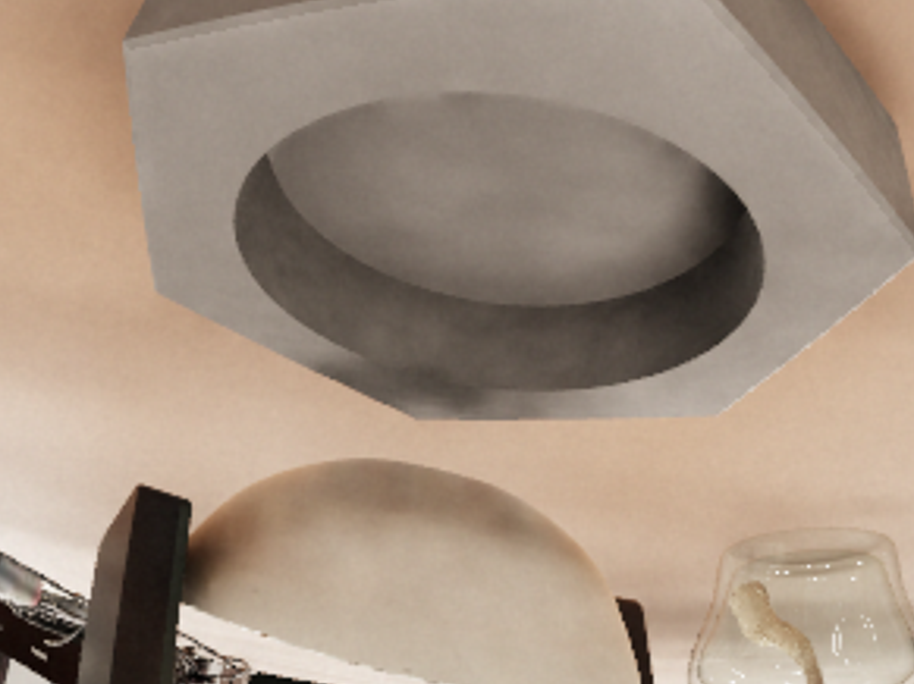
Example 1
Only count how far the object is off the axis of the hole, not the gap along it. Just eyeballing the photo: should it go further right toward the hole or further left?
It should go further right.

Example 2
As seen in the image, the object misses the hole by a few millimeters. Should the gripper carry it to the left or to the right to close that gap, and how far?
To the right, 4.2 mm

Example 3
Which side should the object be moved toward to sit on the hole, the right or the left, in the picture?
right

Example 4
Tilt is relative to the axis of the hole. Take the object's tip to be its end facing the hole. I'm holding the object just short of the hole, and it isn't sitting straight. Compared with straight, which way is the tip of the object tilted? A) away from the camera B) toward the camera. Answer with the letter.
B

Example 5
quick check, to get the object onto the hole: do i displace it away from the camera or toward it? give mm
toward the camera, 27.6 mm

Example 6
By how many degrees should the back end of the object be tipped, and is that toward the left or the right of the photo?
5°, toward the right.
